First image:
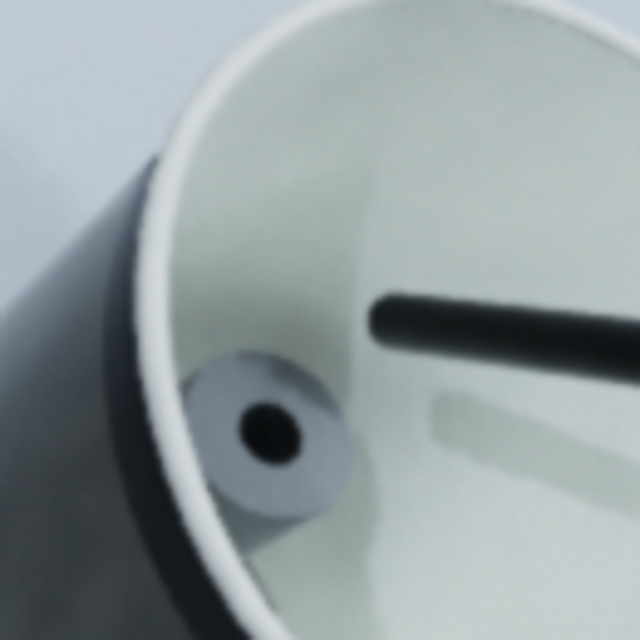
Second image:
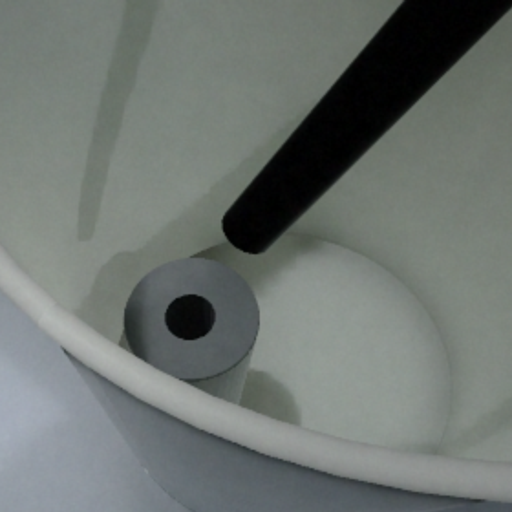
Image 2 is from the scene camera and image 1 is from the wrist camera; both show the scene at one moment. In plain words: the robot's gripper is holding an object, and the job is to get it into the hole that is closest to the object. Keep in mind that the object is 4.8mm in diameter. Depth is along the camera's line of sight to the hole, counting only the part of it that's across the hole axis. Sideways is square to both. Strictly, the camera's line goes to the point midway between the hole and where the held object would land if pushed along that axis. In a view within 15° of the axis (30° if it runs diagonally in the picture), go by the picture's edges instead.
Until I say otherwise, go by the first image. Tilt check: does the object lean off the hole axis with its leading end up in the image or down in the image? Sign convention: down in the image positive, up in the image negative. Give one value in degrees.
-17

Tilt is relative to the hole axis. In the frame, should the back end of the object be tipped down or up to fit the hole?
up

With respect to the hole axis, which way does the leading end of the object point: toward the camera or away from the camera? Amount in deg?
22° away

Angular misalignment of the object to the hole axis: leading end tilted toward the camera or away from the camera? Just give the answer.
away

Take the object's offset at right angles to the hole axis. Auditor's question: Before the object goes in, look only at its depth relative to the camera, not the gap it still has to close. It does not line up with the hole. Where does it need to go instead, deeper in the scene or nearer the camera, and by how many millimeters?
Deeper in the scene, 6 mm

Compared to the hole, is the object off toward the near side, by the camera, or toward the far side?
Toward the near side, 6 mm.
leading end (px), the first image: [395, 321]
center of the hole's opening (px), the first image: [271, 434]
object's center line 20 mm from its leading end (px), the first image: [511, 336]
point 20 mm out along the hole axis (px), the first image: [393, 351]
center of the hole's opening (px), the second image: [189, 317]
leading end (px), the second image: [247, 230]
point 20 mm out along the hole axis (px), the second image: [191, 242]
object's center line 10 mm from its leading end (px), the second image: [321, 149]
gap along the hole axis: 29 mm
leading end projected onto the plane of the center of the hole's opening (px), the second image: [228, 344]
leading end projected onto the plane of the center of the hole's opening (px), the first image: [213, 446]
